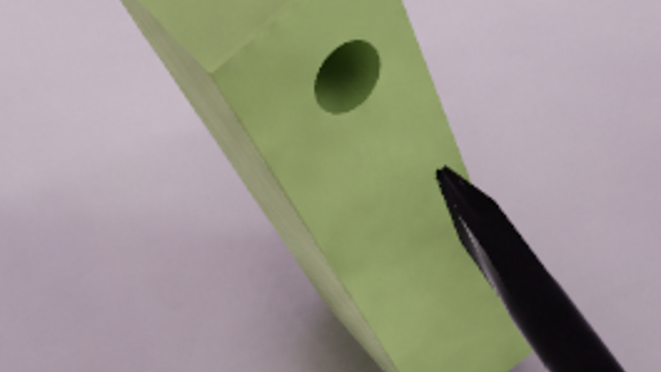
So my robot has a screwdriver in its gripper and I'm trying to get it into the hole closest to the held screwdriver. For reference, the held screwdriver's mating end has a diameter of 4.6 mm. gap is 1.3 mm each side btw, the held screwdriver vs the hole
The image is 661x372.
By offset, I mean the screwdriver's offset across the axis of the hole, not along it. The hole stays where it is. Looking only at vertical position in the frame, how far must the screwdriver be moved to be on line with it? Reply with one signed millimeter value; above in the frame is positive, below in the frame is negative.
+0.7 mm

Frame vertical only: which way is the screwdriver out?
Toward the bottom

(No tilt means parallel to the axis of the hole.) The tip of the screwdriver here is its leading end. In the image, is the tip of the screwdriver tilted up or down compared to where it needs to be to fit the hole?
up

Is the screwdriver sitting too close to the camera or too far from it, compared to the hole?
Too far

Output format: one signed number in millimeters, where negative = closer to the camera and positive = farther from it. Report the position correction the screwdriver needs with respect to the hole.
-4.1

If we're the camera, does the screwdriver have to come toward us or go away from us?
toward us
